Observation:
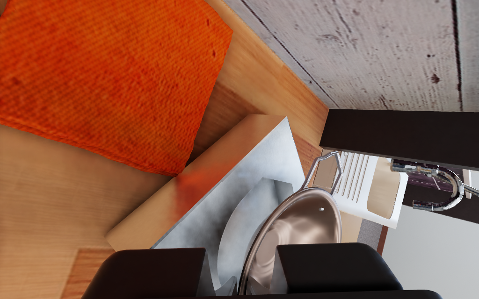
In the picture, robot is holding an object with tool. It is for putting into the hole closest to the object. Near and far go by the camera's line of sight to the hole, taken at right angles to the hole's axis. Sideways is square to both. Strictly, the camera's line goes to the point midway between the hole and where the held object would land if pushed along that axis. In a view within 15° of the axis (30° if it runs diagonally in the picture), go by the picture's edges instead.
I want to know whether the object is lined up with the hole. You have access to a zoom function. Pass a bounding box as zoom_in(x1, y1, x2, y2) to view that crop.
zoom_in(140, 79, 360, 299)
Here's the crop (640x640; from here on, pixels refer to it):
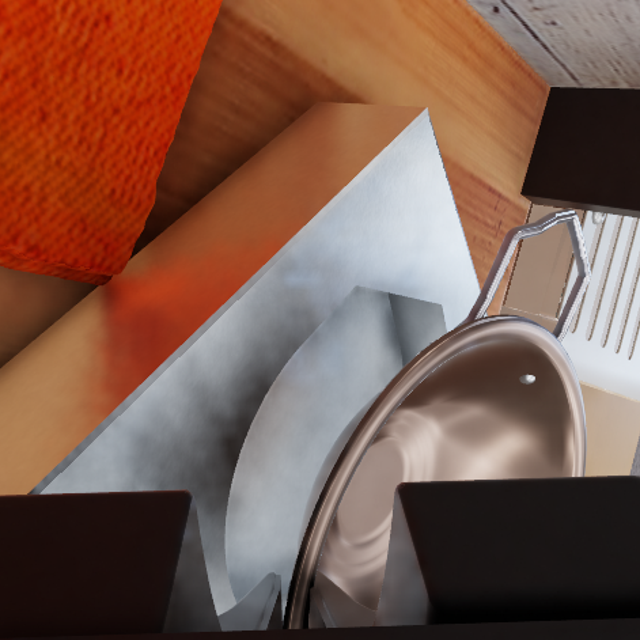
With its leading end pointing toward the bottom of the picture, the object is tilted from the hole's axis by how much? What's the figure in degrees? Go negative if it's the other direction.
-1
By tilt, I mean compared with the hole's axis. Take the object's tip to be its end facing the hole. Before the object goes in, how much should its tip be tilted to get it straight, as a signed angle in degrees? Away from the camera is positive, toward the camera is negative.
-4°
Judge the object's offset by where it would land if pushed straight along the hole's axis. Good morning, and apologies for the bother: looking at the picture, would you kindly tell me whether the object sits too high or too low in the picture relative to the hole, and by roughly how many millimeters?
Too low, by 4.2 mm
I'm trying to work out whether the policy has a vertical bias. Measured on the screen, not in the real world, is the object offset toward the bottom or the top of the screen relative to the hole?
Bottom
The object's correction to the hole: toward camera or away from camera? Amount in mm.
Toward camera, 3.6 mm.
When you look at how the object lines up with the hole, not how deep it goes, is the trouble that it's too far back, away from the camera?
Yes
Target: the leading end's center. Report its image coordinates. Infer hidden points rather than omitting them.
[368, 489]
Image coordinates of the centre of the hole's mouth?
[358, 464]
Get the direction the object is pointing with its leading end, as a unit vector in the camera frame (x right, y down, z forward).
[-0.64, -0.12, 0.75]
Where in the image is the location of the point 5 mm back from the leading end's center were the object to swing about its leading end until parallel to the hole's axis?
[384, 498]
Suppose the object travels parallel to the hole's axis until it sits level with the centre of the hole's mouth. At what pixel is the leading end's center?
[358, 484]
